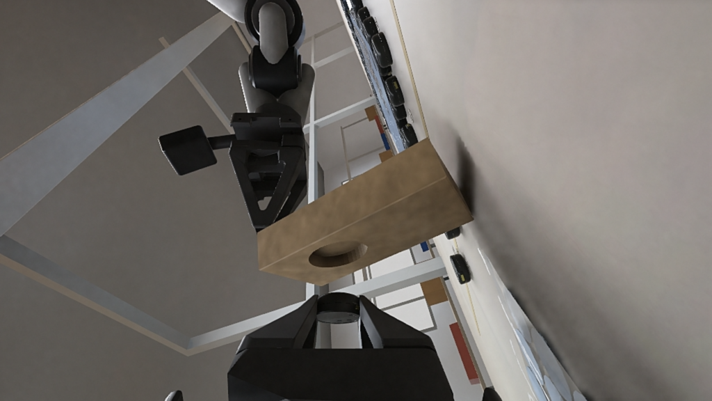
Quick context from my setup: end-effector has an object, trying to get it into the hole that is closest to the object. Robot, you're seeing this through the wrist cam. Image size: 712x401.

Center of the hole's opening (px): [338, 255]
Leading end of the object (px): [337, 296]
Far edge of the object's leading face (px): [339, 302]
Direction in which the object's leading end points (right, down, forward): [-0.02, -0.82, 0.57]
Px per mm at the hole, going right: 1.7
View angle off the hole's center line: 67°
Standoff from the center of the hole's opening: 18 mm
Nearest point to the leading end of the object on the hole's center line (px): [344, 284]
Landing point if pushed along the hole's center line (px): [332, 268]

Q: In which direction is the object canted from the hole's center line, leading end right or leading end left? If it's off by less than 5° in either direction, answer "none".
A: Right

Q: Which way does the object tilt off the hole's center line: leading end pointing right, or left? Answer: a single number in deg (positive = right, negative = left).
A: 11

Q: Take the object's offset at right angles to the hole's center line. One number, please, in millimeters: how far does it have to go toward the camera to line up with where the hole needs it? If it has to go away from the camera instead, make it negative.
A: +20 mm

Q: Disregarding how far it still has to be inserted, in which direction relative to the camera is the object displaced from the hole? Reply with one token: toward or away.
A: away

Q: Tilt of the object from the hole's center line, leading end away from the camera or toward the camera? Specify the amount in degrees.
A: Away, 2°
